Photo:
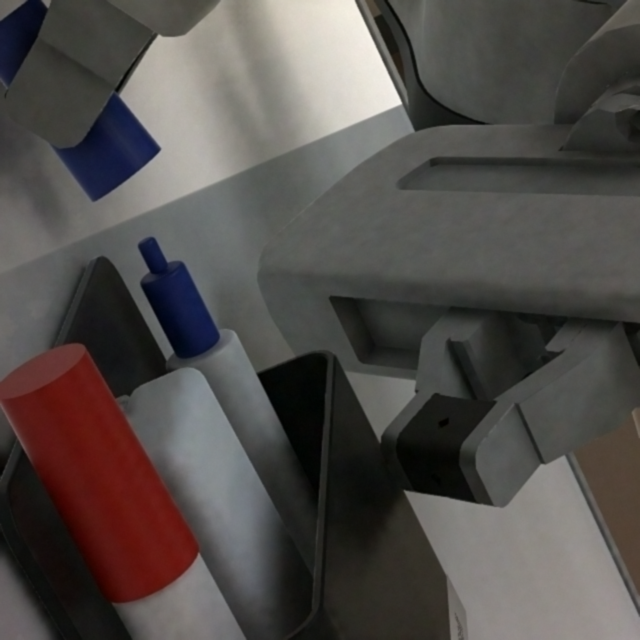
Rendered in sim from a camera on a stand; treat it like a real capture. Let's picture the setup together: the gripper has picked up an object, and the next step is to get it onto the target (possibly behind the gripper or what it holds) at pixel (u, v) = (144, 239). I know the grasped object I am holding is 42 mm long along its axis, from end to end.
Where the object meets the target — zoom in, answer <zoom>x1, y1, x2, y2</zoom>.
<zoom>60, 120, 240, 300</zoom>
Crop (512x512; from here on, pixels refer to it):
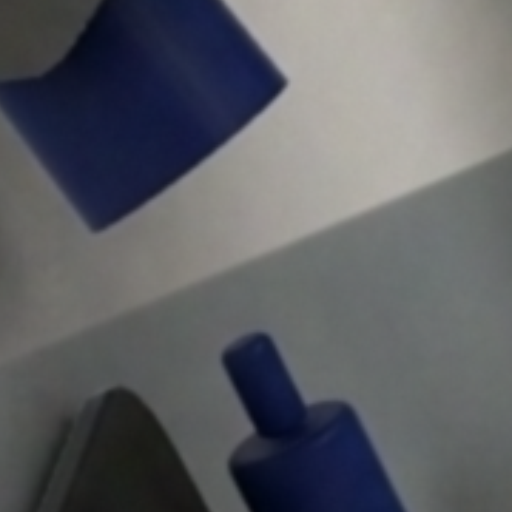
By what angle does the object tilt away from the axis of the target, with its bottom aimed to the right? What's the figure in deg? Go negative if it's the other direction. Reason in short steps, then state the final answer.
Bottom at [189, 157]
10 mm back along its center line: [107, 52]
If it were straight, that would be at [128, 41]
The difference has a component of 23.5 px to the left
At about 13.29 px/mm, that's 23.5 / 13.29 = 1.8 mm
Its top leans asin(1.8 / 10) = 10° that way, so its bottom points to the right
So: 10
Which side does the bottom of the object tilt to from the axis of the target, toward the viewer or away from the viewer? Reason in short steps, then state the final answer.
If it were straight, the object would be seen about 77° from end-on
It's seen about 85° from end-on
Its top leans 85 - 77 = 8° away from the viewer, so its bottom points toward the viewer
So: toward
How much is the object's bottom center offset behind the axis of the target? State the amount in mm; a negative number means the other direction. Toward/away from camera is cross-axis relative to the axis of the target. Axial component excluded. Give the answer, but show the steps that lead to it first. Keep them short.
Bottom at [189, 157], target at [241, 340]
Gap along the axis ≈ 15.4 mm
Pushed straight on, it lands at [281, 331]
Its miss has a component of 10.2 px toward the viewer
Scale that way ≈ 3.31 px/mm
Offset = 10.2 / 3.31 = 3.1 mm
So: -3.1
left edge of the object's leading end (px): [90, 233]
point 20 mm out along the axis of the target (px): [122, 115]
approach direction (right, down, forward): [0.42, 0.84, 0.33]
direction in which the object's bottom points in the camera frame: [0.59, 0.77, 0.21]
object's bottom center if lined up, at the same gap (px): [149, 167]
